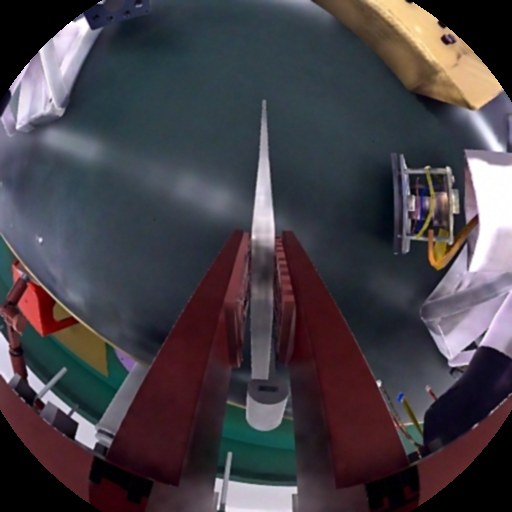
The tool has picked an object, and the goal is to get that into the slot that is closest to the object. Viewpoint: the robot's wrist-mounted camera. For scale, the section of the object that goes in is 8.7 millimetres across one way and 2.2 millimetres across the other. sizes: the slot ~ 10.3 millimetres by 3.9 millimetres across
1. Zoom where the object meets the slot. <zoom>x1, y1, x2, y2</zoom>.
<zoom>220, 320, 320, 420</zoom>
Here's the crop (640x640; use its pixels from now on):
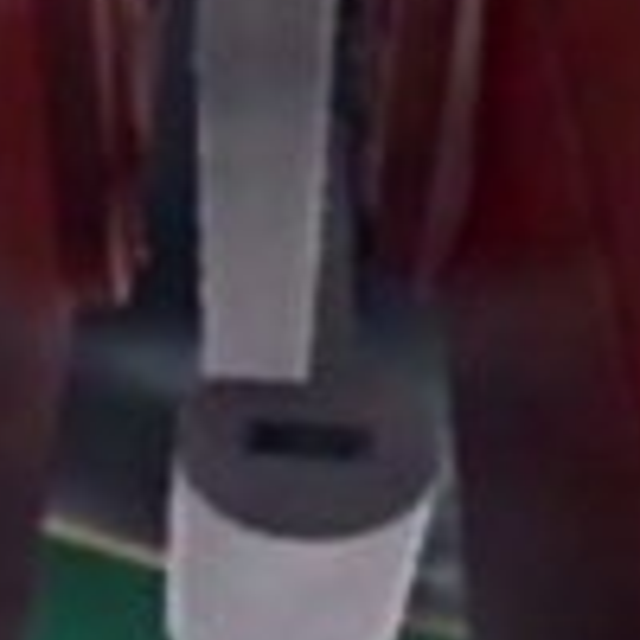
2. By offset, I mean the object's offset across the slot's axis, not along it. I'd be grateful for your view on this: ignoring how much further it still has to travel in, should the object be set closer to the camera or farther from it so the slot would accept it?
farther
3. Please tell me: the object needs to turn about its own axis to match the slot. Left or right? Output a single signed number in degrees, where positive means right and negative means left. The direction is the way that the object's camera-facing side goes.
-1
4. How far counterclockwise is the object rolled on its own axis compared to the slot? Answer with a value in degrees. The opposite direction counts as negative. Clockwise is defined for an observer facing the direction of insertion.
1
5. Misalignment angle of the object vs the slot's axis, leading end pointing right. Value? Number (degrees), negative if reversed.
2
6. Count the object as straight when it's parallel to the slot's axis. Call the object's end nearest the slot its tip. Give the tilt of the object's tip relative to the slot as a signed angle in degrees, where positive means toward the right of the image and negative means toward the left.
+2°
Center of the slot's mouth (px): (309, 440)
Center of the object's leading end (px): (255, 369)
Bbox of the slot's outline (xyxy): [249, 420, 367, 459]
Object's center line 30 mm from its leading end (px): (266, 95)
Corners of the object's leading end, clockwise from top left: (205, 357), (307, 363), (306, 380), (203, 375)
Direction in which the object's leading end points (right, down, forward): [-0.02, 0.96, 0.28]
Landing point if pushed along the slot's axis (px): (247, 458)
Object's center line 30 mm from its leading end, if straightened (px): (280, 88)
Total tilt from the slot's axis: 2°
